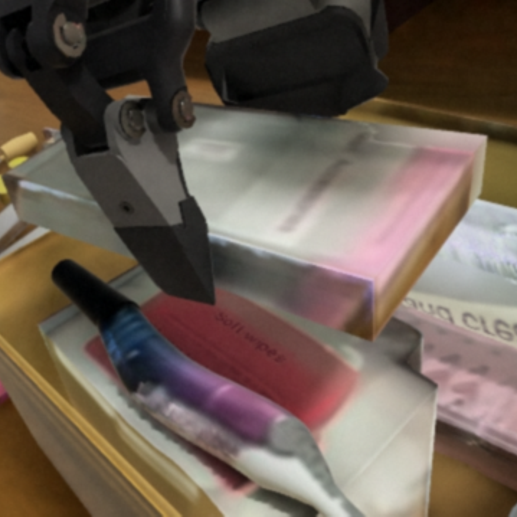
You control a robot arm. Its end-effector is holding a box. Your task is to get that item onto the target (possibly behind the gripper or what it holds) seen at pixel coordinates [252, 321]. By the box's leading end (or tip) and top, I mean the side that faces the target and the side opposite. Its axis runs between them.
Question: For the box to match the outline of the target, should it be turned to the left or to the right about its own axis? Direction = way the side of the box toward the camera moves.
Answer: left
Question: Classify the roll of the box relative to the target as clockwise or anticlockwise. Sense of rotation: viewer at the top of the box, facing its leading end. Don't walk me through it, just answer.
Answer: anticlockwise
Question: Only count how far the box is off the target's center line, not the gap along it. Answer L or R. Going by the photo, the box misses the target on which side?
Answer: L
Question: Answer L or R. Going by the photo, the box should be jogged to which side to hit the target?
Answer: R
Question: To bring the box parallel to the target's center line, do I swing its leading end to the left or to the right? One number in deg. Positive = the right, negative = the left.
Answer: 0
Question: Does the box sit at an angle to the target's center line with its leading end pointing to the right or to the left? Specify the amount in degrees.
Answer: 0 degrees
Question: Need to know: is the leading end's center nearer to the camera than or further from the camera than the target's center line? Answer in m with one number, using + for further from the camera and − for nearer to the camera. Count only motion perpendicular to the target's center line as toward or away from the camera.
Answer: 0.0018
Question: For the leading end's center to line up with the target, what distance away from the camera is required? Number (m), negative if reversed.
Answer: -0.0018
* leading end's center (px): (223, 207)
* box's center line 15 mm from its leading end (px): (216, 169)
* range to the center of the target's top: 24.0 cm
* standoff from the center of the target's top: 0.0519 m
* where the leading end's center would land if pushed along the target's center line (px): (242, 319)
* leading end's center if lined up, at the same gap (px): (233, 208)
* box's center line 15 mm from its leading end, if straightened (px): (216, 168)
